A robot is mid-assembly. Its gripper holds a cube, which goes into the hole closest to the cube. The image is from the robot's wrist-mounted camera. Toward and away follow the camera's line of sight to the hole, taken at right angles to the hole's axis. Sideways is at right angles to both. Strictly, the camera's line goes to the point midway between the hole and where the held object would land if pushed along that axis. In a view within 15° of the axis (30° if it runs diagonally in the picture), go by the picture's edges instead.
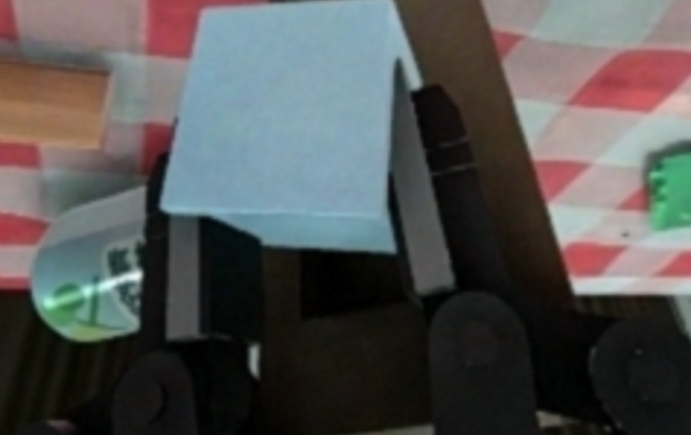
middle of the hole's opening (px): [384, 204]
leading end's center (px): [337, 160]
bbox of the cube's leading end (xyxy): [247, 79, 422, 254]
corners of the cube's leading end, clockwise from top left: [270, 83], [422, 79], [418, 254], [247, 245]
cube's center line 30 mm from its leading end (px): [289, 109]
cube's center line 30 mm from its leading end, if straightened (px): [271, 80]
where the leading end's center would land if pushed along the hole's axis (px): [351, 178]
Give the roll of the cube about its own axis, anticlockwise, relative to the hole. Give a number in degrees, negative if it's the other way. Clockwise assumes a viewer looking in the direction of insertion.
-13
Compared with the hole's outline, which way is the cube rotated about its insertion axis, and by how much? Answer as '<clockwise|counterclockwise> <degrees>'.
clockwise 13
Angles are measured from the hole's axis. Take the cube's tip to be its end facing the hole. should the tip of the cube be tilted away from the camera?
no
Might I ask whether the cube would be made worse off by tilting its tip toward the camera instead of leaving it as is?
No
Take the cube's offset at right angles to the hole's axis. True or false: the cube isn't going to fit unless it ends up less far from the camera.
True
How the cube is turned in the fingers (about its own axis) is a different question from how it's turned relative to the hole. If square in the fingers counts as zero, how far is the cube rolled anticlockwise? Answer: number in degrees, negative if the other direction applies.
-14
